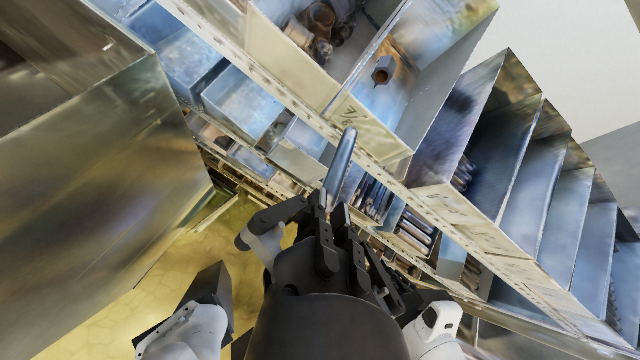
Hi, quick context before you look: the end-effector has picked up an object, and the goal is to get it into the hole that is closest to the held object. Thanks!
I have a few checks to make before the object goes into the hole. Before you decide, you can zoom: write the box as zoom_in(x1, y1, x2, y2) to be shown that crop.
zoom_in(280, 20, 450, 190)
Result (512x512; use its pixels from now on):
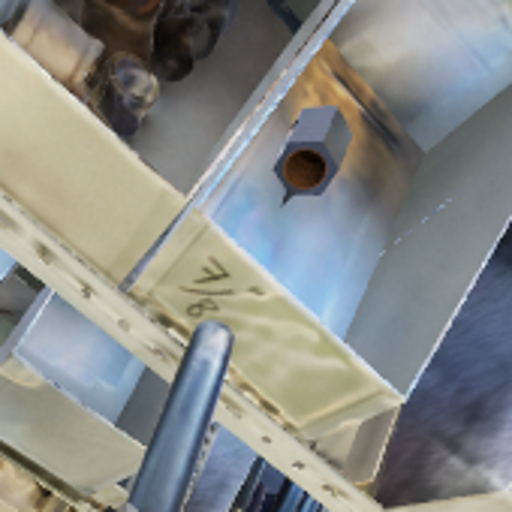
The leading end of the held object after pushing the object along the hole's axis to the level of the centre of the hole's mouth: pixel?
(294, 154)
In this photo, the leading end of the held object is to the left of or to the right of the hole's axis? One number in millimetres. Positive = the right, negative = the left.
-9
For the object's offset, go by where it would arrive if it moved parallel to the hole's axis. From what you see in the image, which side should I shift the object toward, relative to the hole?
The right
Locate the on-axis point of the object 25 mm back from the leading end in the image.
(201, 373)
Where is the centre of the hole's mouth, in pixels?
(305, 169)
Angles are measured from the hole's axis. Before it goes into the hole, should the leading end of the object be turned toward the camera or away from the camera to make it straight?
toward
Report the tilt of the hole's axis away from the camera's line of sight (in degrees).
36
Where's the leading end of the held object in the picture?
(214, 336)
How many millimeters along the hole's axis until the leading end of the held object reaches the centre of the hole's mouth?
Unclear from this far: about 133 to 173 mm. A closer look would help.
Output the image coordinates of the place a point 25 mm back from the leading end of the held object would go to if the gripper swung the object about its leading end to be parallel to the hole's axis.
(196, 376)
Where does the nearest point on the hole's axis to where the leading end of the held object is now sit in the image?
(228, 351)
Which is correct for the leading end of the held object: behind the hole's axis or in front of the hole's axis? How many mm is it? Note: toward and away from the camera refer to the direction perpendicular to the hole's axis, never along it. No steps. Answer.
6 mm in front
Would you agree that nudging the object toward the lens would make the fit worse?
Yes
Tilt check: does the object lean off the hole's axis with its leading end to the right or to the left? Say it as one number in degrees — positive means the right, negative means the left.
-3
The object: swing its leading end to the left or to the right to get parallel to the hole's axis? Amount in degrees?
3° right
